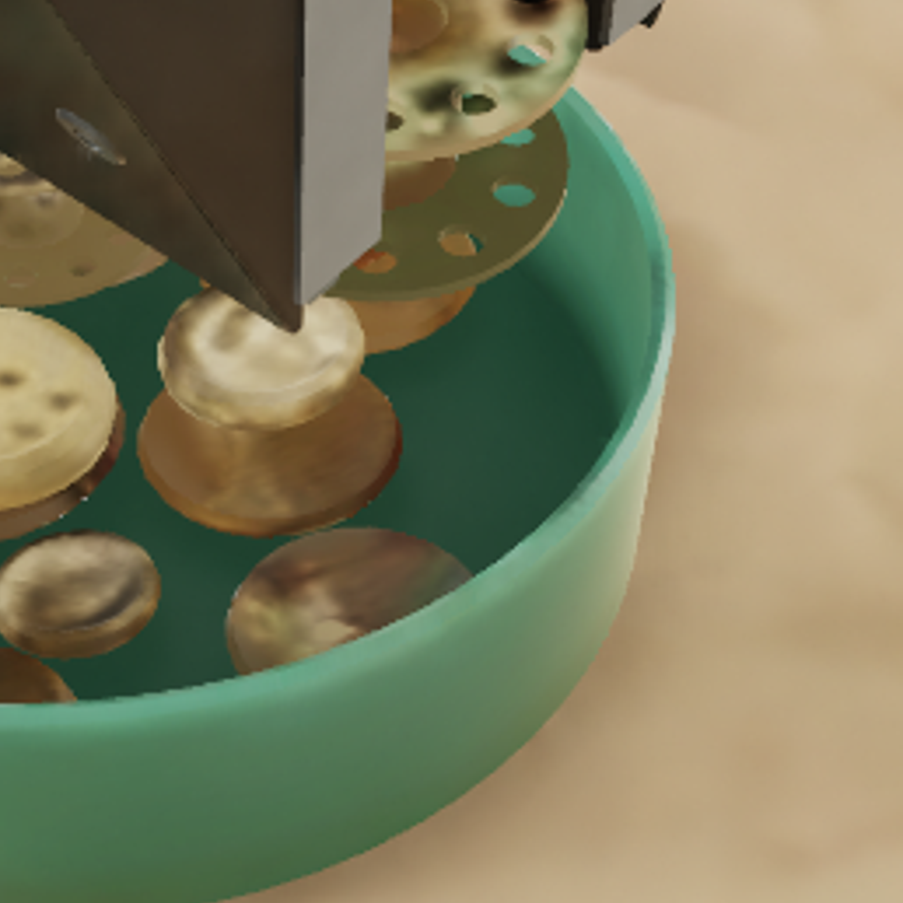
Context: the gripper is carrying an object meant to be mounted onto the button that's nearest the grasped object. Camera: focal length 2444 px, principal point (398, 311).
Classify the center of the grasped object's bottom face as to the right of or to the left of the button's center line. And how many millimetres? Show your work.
Lower end at (379, 166), button at (361, 614)
Gap along the axis ≈ 39.9 mm
Pushed straight on, it lands at (366, 668)
Its miss has a component of 6.3 px to the right
Scale that way ≈ 15.34 px/mm
Offset = 6.3 / 15.34 = 0.4 mm
Answer: 0.4 mm right
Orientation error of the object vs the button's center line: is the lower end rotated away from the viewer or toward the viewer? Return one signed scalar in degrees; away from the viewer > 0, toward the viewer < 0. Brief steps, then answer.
Lower end at (379, 166)
10 mm back along its center line: (386, 24)
If it were straight, that would be at (384, 8)
The difference has a component of 13.9 px toward the viewer
At about 10.53 px/mm, that's 13.9 / 10.53 = 1.3 mm
Its tail end leans asin(1.3 / 10) = 7° that way, so its lower end points away from the viewer
Answer: 7
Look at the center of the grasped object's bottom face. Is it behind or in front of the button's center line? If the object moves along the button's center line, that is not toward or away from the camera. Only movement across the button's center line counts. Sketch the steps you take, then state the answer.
Lower end at (379, 166), button at (361, 614)
Gap along the axis ≈ 39.9 mm
Pushed straight on, it lands at (366, 668)
Its miss has a component of 53.2 px toward the viewer
Scale that way ≈ 11.33 px/mm
Offset = 53.2 / 11.33 = 4.7 mm
Answer: In front
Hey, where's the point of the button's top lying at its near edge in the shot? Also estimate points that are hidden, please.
(359, 719)
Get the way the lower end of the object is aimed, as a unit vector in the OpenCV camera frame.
[-0.04, 0.68, 0.73]
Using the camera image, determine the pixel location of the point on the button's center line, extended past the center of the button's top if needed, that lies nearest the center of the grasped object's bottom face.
(373, 116)
